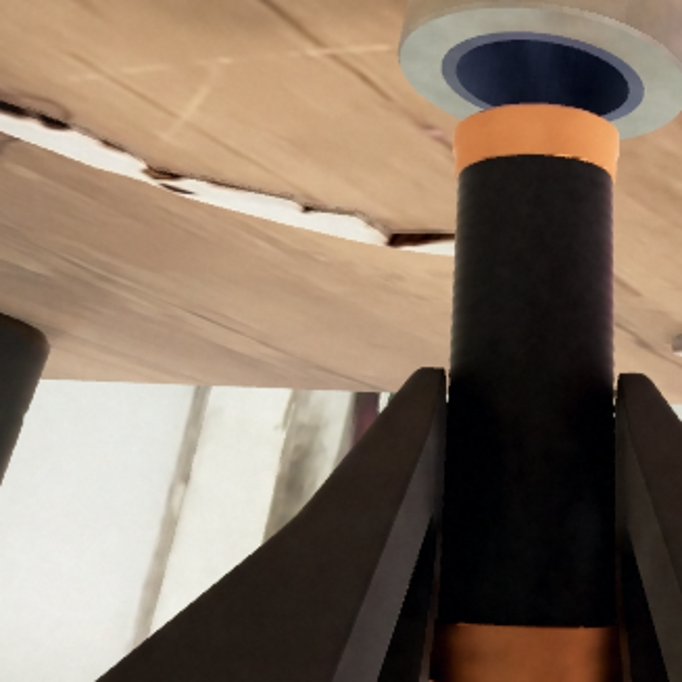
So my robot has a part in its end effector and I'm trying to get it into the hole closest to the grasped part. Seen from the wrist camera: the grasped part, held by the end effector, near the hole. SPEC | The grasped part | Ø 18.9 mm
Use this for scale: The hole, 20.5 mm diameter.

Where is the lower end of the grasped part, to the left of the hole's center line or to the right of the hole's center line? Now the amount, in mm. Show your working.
Leading end at [536, 132], hole at [541, 83]
Gap along the axis ≈ 6.6 mm
Pushed straight in, it lands at [543, 82]
Its miss has a component of 1.6 px to the right
Scale that way ≈ 8.5 px/mm
Offset = 1.6 / 8.5 = 0.2 mm
Answer: Right, 0.2 mm
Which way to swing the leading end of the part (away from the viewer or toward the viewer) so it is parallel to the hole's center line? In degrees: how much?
Away, 3 deg
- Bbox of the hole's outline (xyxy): [455, 39, 629, 120]
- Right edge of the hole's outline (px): [628, 96]
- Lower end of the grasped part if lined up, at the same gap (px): [534, 133]
